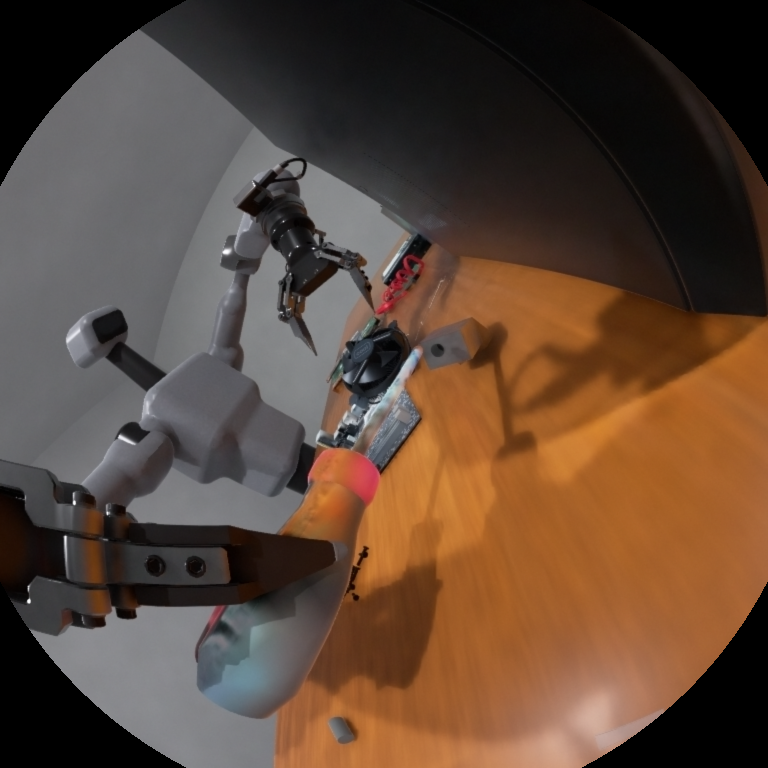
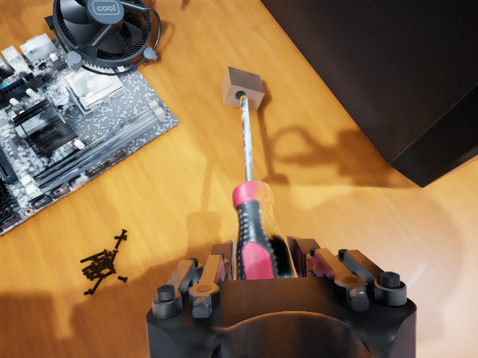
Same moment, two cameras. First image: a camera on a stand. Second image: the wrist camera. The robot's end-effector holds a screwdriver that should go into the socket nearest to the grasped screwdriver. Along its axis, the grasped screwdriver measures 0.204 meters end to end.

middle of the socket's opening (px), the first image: (437, 350)
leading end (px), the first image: (418, 349)
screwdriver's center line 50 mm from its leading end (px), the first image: (396, 398)
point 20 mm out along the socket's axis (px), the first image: (427, 361)
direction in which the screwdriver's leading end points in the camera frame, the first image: [0.32, -0.60, 0.73]
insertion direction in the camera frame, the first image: [0.48, -0.45, 0.75]
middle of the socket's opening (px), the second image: (240, 95)
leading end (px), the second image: (243, 97)
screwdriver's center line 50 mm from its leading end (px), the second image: (249, 141)
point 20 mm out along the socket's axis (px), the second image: (242, 107)
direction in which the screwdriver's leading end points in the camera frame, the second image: [-0.10, -0.85, 0.52]
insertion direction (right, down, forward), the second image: [-0.10, -0.71, 0.69]
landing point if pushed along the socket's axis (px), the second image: (241, 86)
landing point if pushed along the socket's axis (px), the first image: (428, 339)

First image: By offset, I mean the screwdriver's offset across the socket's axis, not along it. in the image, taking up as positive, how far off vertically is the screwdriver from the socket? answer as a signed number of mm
+7 mm

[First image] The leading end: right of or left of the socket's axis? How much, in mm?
left, 7 mm

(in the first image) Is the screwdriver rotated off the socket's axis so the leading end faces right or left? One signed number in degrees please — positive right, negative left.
-10

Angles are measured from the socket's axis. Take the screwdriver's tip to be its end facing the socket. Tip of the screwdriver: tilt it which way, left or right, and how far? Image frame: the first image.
10° to the right

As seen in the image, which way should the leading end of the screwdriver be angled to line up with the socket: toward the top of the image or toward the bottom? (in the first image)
bottom

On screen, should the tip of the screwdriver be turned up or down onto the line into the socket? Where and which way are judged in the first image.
down
